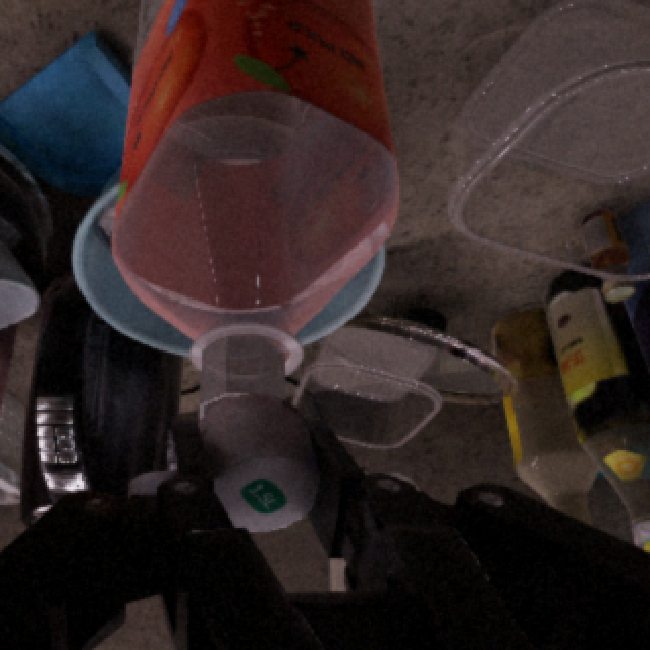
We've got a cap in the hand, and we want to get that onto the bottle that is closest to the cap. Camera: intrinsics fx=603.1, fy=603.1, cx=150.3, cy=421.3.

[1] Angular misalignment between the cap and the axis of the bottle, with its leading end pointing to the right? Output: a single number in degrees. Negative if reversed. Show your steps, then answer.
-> Leading end at (249, 437)
20 mm back along its center line: (262, 490)
If it were straight, that would be at (249, 506)
The difference has a component of 12.3 px to the right
At about 3.93 px/mm, that's 12.3 / 3.93 = 3.1 mm
Its tail end leans asin(3.1 / 20) = 9° that way, so its leading end points to the left
Answer: -9

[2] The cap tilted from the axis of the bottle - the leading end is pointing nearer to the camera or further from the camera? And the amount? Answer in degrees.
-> 23° further

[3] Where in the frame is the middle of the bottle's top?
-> (241, 414)

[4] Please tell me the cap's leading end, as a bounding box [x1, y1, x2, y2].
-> [193, 393, 306, 476]

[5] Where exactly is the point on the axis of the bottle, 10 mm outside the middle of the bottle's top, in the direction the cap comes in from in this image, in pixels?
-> (241, 446)

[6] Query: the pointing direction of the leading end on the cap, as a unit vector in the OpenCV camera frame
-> [-0.04, -0.65, 0.75]

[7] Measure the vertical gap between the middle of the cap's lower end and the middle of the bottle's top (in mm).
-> 7.4

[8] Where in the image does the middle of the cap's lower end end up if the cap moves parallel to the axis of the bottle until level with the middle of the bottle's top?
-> (249, 413)
